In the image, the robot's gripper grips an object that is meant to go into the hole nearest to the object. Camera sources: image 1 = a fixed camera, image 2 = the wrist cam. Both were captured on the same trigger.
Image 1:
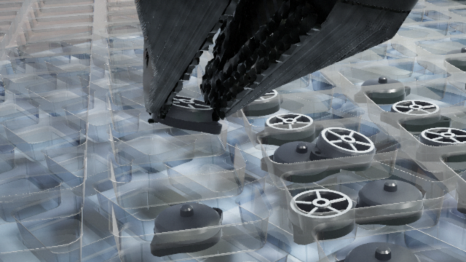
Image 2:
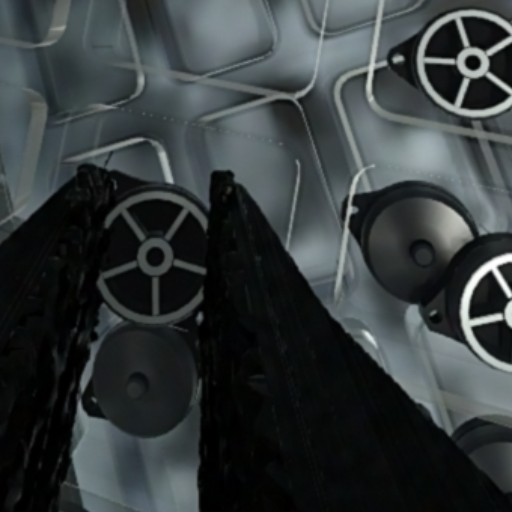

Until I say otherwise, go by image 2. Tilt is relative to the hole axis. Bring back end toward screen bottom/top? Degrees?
Toward screen bottom, 3.1°
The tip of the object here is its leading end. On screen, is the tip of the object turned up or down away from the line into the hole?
down
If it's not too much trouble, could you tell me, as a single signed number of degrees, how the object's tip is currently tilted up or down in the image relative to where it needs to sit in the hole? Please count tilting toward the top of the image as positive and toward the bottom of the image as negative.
-3.1°
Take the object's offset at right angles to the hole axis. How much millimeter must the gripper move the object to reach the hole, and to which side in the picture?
1.6 mm to the left
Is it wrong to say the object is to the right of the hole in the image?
No
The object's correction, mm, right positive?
-1.6 mm
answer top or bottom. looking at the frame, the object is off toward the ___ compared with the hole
bottom
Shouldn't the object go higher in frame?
Yes
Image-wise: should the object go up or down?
Up
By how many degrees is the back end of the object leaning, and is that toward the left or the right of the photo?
16.1°, toward the right.
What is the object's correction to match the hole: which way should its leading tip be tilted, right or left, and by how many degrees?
Right, 16.1 degrees
